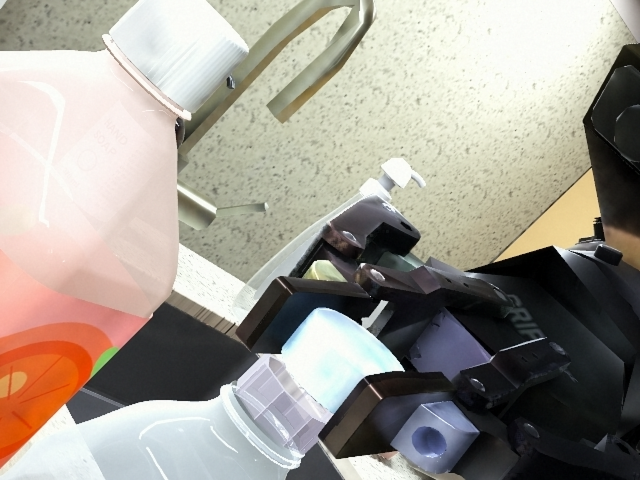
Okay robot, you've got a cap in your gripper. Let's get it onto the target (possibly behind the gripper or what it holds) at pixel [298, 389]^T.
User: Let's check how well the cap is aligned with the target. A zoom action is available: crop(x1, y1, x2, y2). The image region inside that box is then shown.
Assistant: crop(240, 280, 440, 480)
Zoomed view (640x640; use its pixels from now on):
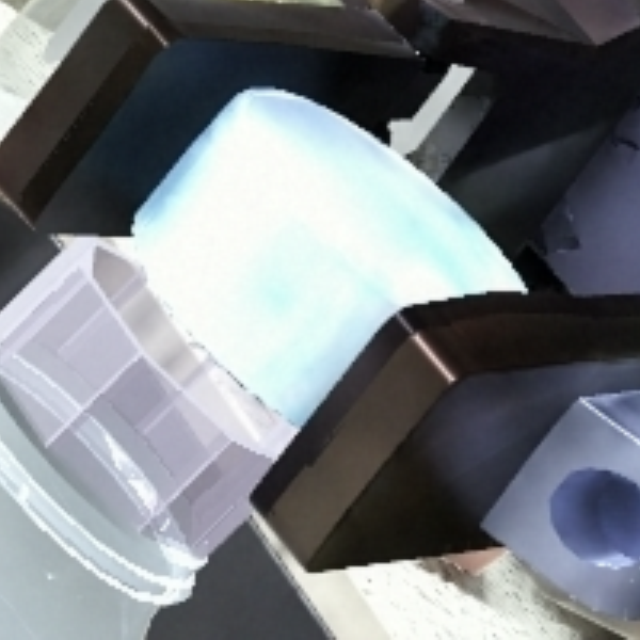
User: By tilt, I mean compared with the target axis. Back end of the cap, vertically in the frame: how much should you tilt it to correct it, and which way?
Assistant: 6°, down
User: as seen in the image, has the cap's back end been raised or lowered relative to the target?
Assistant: it's been raised.
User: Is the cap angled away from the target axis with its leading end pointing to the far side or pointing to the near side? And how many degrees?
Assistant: far side, 7 degrees
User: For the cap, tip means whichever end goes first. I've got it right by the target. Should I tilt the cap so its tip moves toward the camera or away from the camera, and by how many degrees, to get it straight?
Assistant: Tip toward the camera, 7°
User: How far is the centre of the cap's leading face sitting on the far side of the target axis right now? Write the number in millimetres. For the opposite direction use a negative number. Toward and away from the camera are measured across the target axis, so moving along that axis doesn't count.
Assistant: -4
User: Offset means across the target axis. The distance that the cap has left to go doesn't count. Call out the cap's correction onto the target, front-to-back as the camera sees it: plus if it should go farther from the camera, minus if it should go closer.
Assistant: +4 mm
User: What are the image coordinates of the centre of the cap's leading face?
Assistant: [286, 340]
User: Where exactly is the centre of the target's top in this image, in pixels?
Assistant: [188, 349]
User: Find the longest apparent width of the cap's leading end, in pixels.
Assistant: 394 px
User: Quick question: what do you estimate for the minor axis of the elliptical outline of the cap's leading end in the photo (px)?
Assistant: 125 px
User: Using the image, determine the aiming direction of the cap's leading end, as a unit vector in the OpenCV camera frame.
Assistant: [-0.61, 0.76, 0.24]
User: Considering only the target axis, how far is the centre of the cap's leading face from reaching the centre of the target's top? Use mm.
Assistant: 7 mm
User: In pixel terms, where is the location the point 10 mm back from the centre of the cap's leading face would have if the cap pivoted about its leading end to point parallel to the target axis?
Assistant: [372, 257]
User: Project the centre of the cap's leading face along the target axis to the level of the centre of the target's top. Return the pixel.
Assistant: [223, 401]
